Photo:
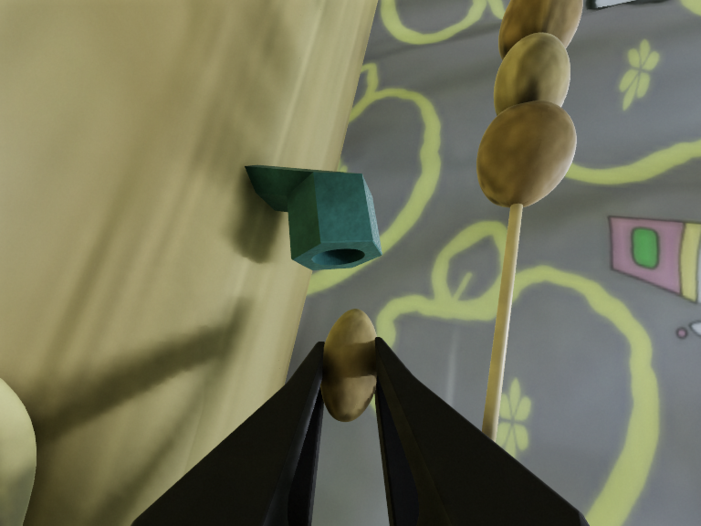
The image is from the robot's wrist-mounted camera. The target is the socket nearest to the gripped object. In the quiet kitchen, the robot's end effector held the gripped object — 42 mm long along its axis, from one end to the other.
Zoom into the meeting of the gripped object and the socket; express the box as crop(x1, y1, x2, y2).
crop(220, 190, 500, 470)
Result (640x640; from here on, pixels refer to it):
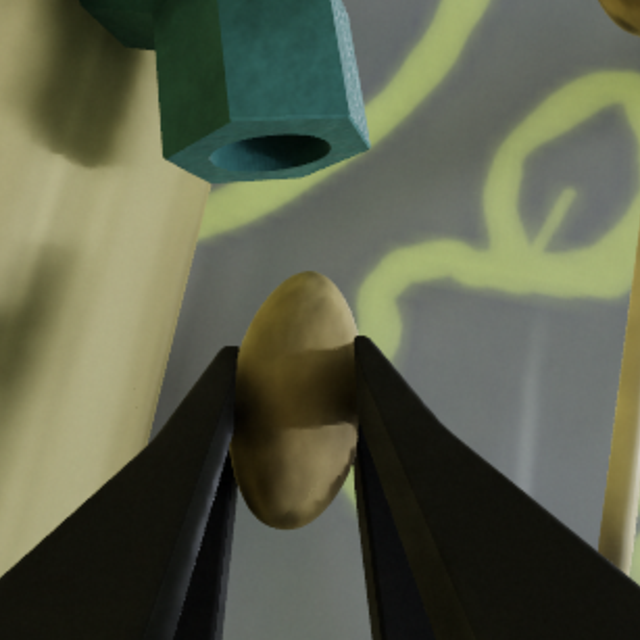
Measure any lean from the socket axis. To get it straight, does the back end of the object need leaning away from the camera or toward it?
Away from the camera
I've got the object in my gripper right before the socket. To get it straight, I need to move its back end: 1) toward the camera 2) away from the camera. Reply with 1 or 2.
2
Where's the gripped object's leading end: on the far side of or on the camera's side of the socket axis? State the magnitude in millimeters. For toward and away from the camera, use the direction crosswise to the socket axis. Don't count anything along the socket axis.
Far side, 4.9 mm
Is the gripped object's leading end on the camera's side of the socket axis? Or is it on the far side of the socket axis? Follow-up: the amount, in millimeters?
Far side, 4.9 mm
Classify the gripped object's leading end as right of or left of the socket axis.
Right
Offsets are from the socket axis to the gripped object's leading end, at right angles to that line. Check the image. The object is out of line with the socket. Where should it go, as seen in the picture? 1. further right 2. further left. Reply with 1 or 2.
2
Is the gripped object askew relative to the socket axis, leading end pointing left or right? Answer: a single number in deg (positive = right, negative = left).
14
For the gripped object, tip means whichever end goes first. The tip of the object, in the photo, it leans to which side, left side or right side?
right
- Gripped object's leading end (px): [312, 272]
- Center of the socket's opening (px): [271, 154]
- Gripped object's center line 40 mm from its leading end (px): [285, 512]
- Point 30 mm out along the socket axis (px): [291, 312]
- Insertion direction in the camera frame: [-0.13, -0.95, 0.29]
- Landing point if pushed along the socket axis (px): [296, 159]
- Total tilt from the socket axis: 19 degrees
